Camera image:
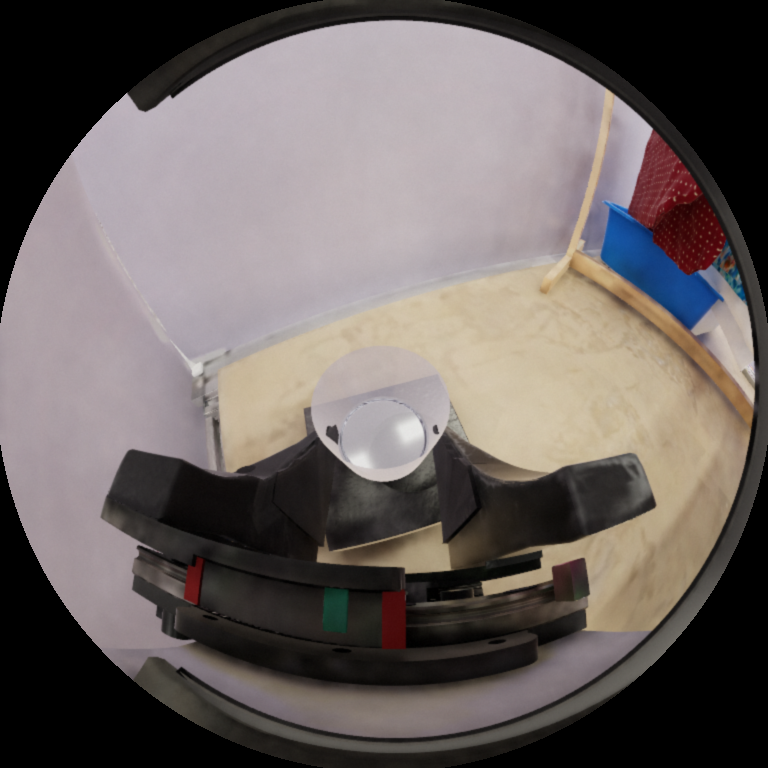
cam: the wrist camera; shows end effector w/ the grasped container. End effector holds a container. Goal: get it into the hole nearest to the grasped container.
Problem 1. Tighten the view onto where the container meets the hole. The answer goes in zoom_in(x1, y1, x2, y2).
zoom_in(290, 360, 540, 610)
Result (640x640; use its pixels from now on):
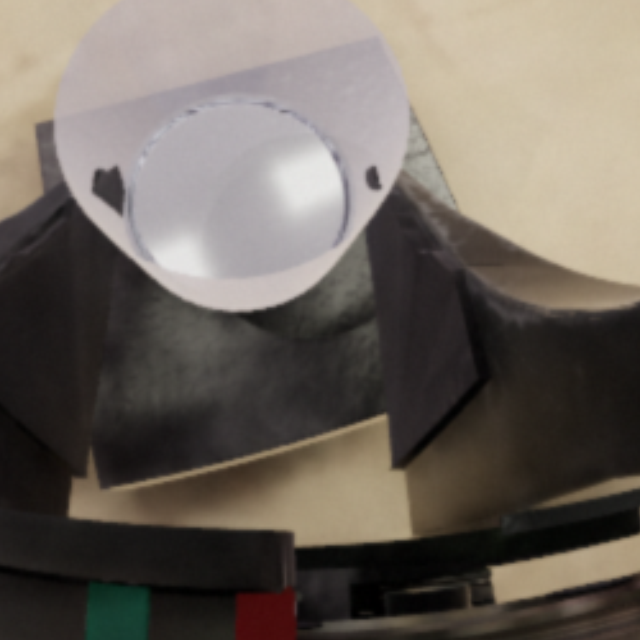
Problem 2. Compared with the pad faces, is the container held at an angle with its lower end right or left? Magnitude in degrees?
Left, 1°
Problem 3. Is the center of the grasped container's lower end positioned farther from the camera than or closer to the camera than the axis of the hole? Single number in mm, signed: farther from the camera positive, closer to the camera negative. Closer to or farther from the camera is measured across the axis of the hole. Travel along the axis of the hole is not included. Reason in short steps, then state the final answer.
Lower end at [238, 197], hole at [308, 230]
Gap along the axis ≈ 18.8 mm
Pushed straight in, it lands at [242, 227]
Its miss has a component of 3.4 px farther from the camera
Scale that way ≈ 3.68 px/mm
Offset = 3.4 / 3.68 = 0.9 mm
Answer: 0.9
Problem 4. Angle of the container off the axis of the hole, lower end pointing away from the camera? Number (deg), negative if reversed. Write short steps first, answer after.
If it were straight, the container would be seen about 24° from end-on
It's seen about 21° from end-on
Its upper end leans 24 - 21 = 3° closer to the camera, so its lower end points farther from the camera
Answer: 3
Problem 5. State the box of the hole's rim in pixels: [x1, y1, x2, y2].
[197, 133, 418, 338]
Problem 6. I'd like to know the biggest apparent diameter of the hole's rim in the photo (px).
221 px
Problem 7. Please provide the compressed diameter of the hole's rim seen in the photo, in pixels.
204 px
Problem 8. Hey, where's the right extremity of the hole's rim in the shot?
[417, 226]
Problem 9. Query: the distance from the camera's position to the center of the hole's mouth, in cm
17.4 cm
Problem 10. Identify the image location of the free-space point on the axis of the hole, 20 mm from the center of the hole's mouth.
[311, 198]
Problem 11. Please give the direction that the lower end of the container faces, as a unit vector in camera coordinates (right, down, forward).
[0.03, 0.53, 0.85]
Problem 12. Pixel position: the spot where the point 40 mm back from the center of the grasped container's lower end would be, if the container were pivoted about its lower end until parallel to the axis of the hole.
[227, 107]
